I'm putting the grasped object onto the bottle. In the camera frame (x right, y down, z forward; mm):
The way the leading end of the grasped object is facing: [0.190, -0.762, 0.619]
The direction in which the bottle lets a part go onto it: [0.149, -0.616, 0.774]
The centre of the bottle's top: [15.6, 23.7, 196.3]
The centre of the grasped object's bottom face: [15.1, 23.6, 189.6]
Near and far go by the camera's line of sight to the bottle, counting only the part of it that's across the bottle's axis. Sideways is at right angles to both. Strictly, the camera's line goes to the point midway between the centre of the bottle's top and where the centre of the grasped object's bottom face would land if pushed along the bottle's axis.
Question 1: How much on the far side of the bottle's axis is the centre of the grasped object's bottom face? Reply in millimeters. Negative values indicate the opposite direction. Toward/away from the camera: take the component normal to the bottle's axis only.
-4.2

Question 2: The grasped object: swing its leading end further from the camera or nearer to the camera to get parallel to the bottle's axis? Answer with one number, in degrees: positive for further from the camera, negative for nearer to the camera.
12

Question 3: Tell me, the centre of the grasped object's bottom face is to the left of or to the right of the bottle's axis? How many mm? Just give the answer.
right, 0.1 mm

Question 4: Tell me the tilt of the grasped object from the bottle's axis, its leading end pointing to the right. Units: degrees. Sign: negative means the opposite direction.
2
